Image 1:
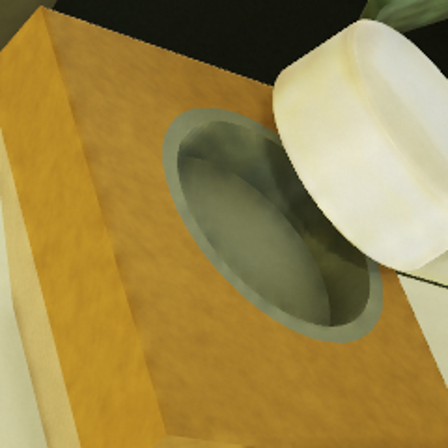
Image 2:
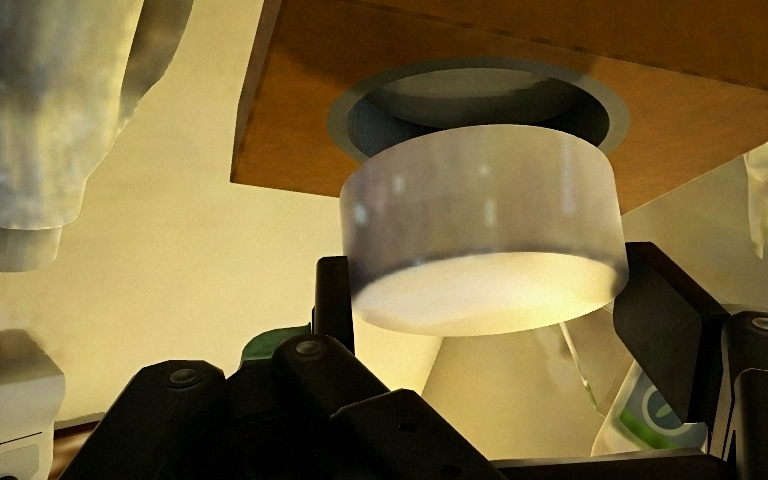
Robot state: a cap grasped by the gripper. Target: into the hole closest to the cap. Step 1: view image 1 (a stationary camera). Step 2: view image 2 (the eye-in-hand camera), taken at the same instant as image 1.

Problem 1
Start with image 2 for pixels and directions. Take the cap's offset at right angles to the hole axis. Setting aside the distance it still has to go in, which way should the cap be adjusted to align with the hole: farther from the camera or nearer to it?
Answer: Farther

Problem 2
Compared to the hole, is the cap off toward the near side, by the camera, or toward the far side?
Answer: Toward the near side, 11.9 mm.

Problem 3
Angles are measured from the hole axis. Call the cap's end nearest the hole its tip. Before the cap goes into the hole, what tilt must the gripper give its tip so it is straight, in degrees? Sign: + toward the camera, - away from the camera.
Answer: +5°

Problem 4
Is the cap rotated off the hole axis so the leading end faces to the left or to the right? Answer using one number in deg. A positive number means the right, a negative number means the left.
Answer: -6

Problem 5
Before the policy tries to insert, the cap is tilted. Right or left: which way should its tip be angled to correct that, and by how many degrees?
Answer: Right, 6 degrees
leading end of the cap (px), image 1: (348, 168)
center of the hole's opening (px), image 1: (276, 219)
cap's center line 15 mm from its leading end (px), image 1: (394, 138)
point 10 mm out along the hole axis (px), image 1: (301, 197)
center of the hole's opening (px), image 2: (474, 133)
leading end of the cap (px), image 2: (473, 190)
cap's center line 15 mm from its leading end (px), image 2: (480, 251)
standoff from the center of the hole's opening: 19.9 mm
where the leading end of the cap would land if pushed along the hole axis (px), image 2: (474, 112)
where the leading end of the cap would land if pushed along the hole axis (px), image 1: (299, 213)

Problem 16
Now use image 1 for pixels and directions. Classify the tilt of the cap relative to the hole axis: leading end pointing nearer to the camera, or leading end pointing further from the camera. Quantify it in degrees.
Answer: 3 degrees nearer

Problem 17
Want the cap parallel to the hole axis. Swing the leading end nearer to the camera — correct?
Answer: no
